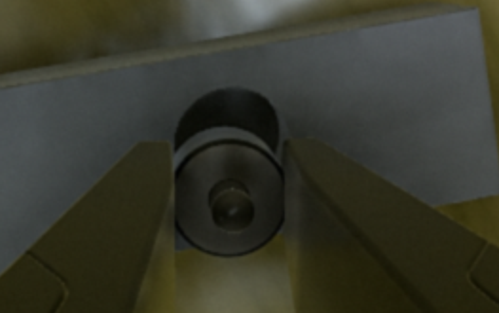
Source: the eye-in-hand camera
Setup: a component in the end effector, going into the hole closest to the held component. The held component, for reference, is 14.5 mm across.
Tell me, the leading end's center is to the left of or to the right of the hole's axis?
Left

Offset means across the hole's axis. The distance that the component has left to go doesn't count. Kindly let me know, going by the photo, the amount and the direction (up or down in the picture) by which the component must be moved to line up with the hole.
Up, 4.1 mm

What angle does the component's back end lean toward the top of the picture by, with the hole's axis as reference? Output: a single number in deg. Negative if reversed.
-1.1
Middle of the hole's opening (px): (232, 145)
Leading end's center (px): (223, 181)
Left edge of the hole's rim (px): (173, 146)
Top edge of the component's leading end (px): (223, 125)
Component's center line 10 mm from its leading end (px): (230, 202)
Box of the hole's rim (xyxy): [174, 88, 290, 203]

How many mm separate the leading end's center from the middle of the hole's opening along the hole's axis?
Hard to tell from nearly end-on: roughly 0 to 9 mm. A look from the side would settle it.
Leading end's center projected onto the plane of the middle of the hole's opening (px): (221, 177)
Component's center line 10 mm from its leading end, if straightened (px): (231, 201)
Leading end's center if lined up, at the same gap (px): (234, 149)
